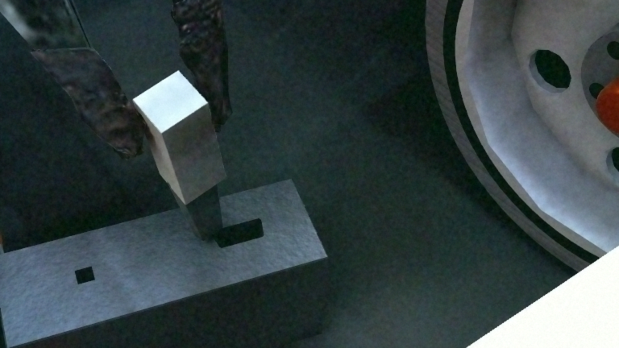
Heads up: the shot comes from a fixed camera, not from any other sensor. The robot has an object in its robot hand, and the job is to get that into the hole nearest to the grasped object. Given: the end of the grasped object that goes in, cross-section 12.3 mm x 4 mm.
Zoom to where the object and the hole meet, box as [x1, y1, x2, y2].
[80, 90, 270, 280]
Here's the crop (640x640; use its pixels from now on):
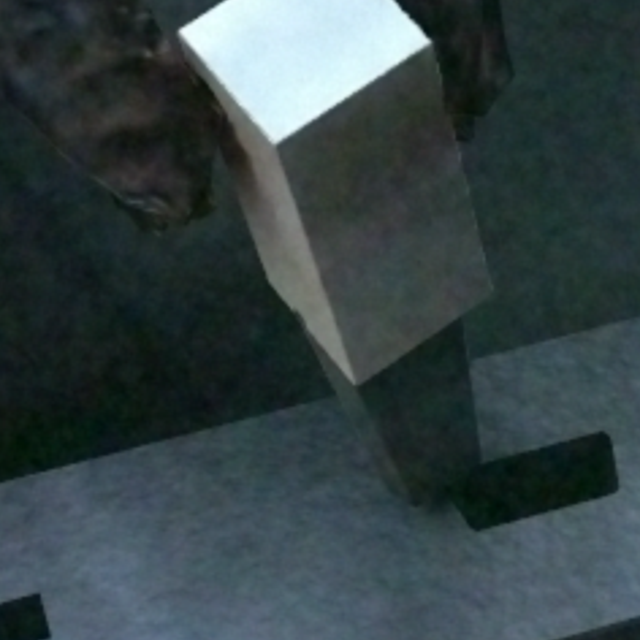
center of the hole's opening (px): [535, 482]
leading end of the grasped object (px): [438, 473]
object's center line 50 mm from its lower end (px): [342, 163]
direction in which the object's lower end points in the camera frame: [0.04, 0.50, 0.87]
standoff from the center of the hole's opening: 2.1 mm
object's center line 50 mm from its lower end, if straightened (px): [405, 65]
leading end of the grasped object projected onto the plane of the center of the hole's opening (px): [439, 488]
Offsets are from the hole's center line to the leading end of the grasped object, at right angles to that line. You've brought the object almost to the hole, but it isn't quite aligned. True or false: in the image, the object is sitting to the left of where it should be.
True
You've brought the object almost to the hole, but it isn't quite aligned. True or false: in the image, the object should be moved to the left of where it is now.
False
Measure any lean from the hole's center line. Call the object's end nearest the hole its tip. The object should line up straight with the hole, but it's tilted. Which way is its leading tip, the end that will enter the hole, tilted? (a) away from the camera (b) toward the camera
a
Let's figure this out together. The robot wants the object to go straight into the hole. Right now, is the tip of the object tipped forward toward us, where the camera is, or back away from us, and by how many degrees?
Back away from us, 10 degrees.
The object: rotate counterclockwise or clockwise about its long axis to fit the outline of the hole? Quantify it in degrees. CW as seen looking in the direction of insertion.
clockwise, 18°
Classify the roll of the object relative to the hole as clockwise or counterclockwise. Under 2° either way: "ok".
counterclockwise
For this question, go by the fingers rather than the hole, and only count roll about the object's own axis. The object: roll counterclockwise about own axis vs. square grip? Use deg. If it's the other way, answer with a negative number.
16
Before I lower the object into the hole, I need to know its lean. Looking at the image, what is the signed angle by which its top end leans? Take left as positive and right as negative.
5°
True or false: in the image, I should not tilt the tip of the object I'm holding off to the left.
False
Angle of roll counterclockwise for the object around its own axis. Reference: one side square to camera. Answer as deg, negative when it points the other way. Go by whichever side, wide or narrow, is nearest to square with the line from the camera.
20
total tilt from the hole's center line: 11°
